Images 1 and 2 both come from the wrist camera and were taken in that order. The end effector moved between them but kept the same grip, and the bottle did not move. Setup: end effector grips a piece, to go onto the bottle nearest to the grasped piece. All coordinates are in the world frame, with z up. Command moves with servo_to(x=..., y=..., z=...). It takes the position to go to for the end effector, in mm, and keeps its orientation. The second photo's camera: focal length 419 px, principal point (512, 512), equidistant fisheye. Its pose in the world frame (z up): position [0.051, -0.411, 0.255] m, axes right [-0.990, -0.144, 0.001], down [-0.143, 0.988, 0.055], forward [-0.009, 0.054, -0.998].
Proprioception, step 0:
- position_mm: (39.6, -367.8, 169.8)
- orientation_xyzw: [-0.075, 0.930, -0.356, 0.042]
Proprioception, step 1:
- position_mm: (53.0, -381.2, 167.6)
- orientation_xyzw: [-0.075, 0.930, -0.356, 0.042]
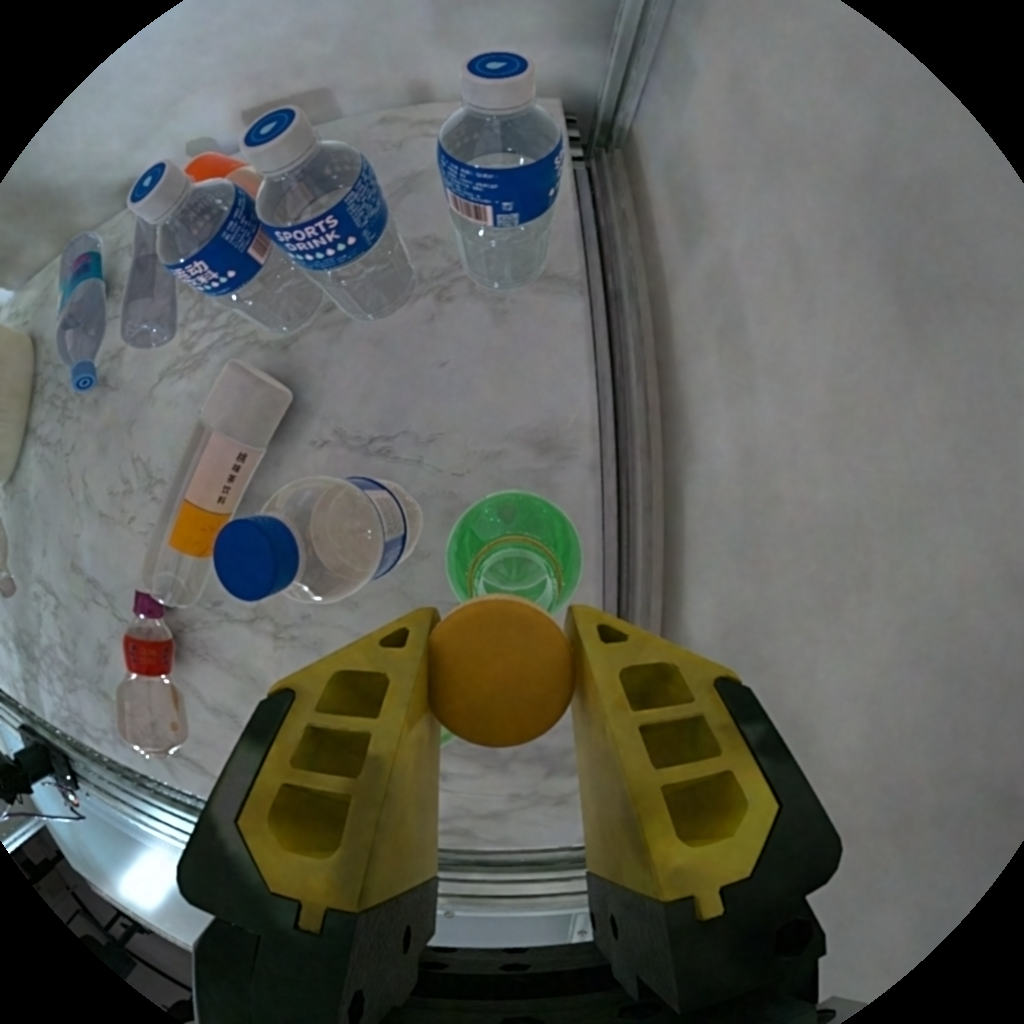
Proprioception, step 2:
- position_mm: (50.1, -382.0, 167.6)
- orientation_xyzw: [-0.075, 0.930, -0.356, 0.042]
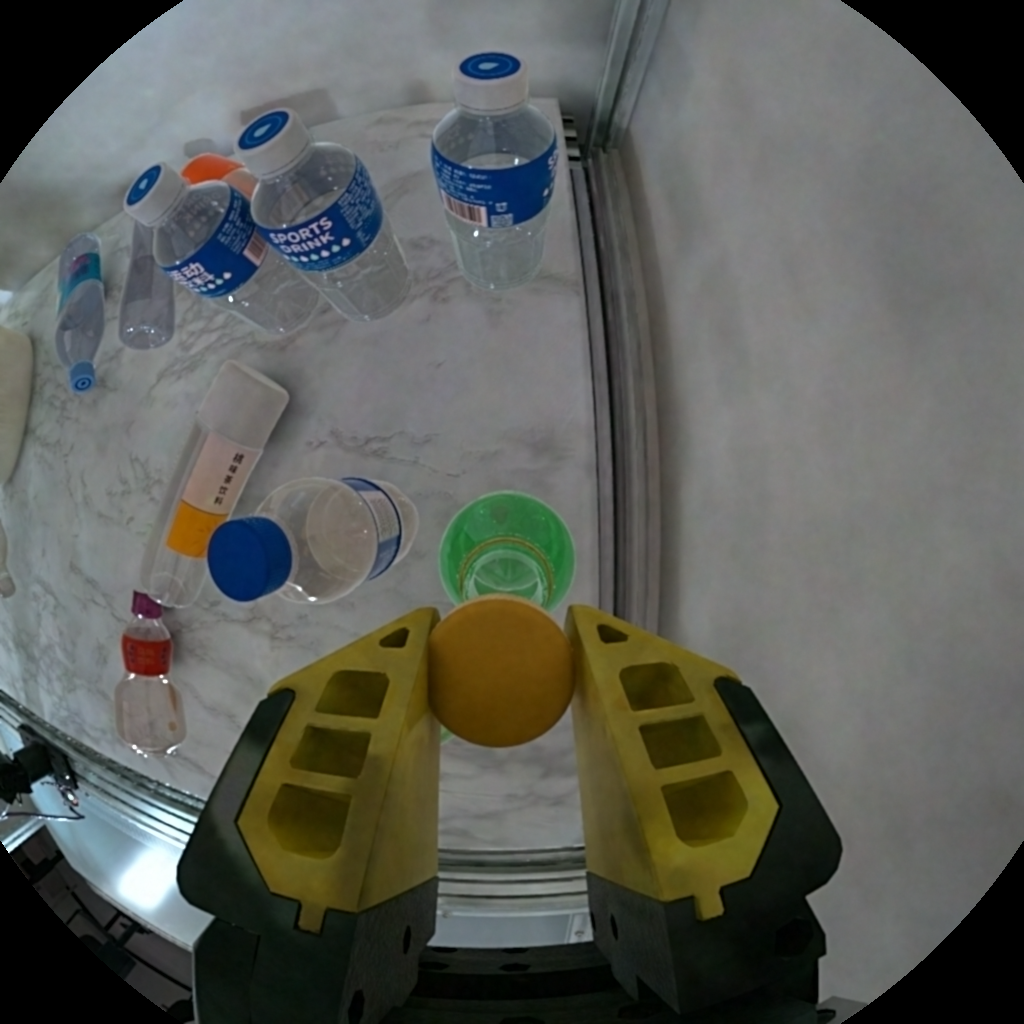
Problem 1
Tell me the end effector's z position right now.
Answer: 167.6
